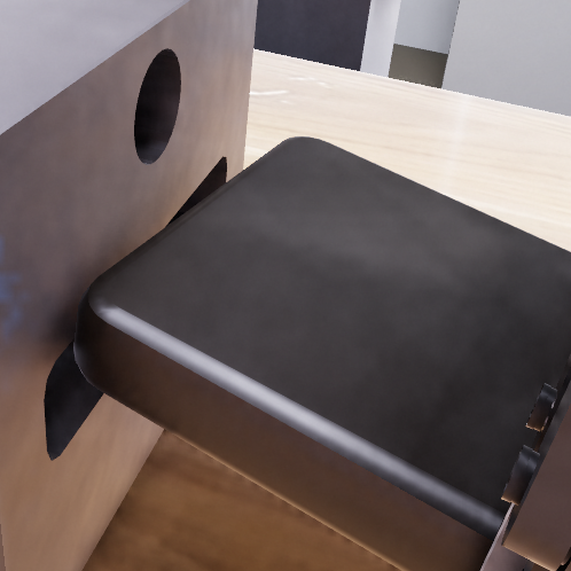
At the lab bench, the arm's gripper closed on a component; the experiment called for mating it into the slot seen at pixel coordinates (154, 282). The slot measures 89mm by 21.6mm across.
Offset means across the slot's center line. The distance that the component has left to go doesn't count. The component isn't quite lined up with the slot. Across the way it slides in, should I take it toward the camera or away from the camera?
away
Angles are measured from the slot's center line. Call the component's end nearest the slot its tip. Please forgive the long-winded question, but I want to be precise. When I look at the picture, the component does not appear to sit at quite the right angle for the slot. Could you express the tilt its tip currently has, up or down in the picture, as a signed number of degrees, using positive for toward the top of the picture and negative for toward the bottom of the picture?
+13°
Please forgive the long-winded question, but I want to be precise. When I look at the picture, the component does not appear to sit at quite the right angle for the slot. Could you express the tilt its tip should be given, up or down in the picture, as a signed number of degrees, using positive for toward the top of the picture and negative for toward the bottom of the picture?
-13°
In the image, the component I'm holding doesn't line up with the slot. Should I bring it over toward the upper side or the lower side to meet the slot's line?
lower
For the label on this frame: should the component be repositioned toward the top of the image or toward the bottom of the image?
Bottom
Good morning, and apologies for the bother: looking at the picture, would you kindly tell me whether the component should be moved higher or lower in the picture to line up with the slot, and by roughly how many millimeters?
Lower, by 13 mm
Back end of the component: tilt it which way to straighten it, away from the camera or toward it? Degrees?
Away from the camera, 5°
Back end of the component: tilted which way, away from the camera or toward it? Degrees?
Toward the camera, 5°
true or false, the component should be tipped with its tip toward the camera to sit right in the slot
true
